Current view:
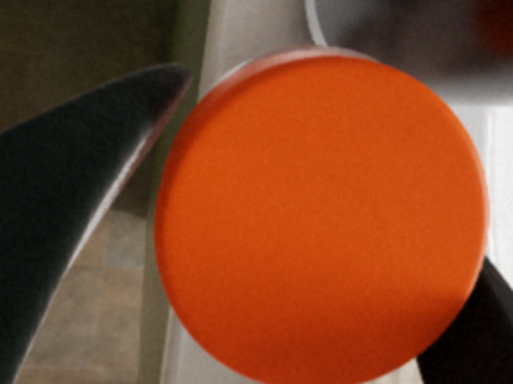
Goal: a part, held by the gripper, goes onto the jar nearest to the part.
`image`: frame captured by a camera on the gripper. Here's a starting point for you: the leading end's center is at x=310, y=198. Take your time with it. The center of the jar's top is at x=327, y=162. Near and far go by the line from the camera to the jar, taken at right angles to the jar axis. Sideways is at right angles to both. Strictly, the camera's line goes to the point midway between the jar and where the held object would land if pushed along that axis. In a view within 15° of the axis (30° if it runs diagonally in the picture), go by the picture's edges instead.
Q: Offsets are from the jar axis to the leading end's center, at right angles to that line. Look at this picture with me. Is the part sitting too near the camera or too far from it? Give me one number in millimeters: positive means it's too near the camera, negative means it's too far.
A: +5.4 mm

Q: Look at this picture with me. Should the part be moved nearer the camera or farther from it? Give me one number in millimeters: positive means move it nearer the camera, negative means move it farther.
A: -5.4 mm

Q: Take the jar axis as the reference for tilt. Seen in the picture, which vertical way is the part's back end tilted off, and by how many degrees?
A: Down, 9°

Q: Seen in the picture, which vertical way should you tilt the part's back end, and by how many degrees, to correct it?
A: Up, 9°

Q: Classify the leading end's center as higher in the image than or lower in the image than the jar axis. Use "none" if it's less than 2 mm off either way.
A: lower

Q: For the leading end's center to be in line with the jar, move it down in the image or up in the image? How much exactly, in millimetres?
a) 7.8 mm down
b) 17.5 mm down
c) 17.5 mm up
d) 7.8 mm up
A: d
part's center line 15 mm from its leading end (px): x=328, y=225
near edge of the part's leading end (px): x=174, y=138
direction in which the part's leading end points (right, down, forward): [-0.16, -0.09, 0.98]
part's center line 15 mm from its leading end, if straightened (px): x=334, y=212
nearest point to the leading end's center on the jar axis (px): x=351, y=170
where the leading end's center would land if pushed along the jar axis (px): x=290, y=186
